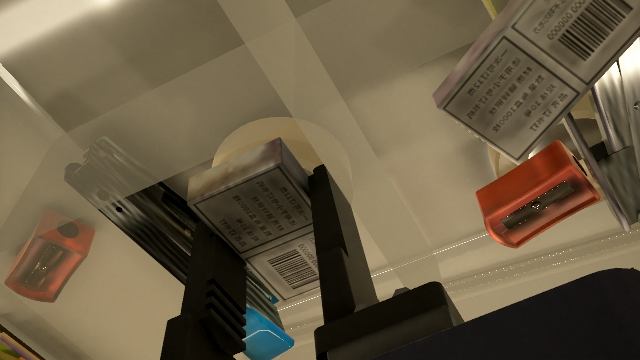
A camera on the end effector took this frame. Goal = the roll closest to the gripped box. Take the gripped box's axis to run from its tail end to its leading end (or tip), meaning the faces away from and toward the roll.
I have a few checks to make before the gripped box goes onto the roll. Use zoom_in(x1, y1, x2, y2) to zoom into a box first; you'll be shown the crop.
zoom_in(70, 0, 420, 350)
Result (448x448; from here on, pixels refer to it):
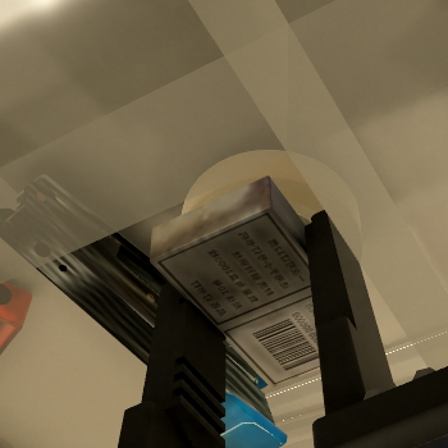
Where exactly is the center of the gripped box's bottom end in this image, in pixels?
(269, 274)
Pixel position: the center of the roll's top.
(270, 253)
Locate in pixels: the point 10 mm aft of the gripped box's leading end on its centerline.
(271, 306)
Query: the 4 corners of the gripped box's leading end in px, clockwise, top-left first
(151, 227), (268, 173), (372, 314), (269, 355)
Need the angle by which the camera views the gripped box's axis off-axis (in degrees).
46°
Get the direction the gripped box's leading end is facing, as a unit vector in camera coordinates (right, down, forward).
[-0.09, -0.68, 0.73]
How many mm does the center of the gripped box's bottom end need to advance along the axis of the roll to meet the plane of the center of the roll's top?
19.0 mm
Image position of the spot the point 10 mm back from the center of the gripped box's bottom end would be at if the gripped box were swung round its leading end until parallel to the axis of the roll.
(268, 304)
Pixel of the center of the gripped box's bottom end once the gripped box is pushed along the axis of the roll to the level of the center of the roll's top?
(270, 222)
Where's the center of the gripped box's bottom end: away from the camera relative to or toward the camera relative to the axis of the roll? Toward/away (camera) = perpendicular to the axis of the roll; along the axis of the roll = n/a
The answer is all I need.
toward
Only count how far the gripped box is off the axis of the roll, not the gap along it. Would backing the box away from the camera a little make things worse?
No
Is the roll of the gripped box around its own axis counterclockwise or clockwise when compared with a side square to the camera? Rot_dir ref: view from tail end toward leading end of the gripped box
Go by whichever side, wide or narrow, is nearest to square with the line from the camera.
counterclockwise
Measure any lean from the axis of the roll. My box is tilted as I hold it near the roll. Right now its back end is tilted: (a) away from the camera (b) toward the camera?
a
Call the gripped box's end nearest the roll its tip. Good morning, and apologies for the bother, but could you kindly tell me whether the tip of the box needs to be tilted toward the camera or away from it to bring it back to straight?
Away
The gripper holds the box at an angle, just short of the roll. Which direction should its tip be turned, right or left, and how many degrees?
Right, 4 degrees
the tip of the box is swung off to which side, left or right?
left
